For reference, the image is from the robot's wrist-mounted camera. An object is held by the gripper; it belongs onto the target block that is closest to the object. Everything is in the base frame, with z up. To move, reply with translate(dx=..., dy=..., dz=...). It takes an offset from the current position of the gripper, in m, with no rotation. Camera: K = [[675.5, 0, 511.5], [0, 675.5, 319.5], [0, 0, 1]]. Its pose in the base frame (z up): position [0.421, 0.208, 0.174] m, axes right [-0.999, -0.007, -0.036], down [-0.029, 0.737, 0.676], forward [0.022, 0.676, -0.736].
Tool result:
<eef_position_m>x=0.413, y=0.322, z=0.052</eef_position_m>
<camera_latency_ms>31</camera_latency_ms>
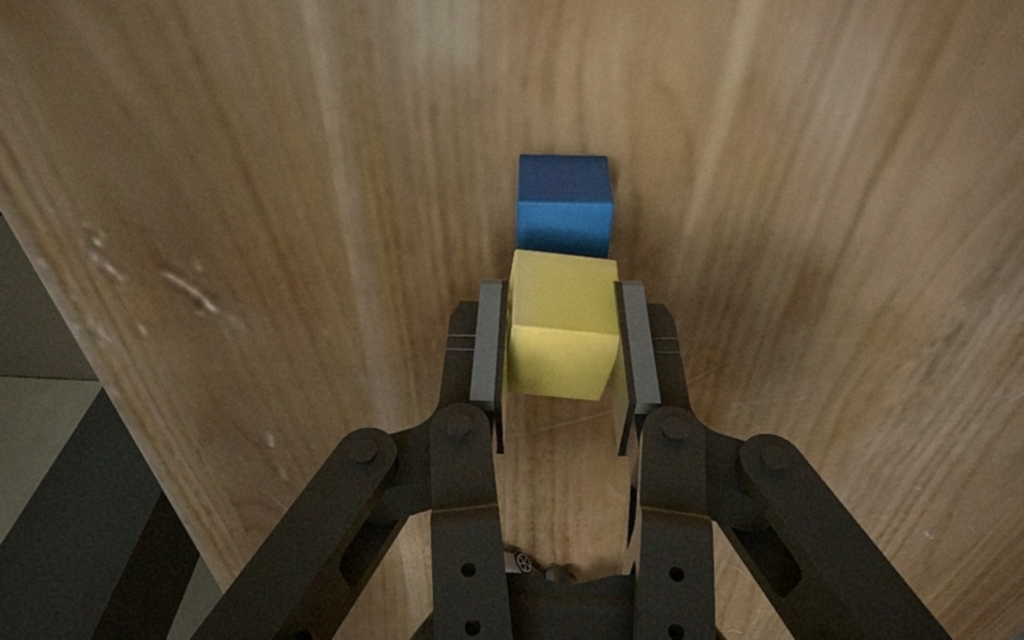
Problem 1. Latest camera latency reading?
31 ms

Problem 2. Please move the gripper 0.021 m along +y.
translate(dx=0.000, dy=0.021, dz=0.000)
